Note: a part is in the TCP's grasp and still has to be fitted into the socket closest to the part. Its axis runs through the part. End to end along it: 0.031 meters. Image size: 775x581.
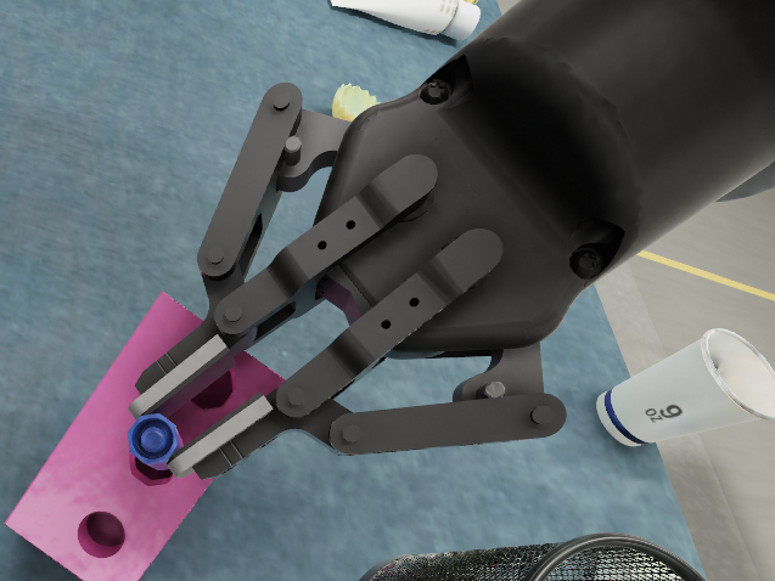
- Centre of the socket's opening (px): (154, 461)
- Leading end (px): (163, 449)
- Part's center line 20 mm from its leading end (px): (156, 442)
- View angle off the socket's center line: 7°
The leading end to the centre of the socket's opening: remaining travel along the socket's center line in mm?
Hard to tell from nearly end-on: probably 0 to 22 mm. A side view would help.
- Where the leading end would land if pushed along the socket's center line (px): (165, 447)
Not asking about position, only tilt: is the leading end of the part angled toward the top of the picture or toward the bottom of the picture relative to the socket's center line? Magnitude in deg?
11° down
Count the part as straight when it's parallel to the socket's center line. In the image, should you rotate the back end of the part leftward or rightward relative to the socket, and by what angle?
Rightward, 3°
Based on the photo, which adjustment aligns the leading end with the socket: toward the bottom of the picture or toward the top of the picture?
Down
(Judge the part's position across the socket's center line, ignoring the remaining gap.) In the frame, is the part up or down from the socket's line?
It's up from the line in the frame.
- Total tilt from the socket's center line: 11°
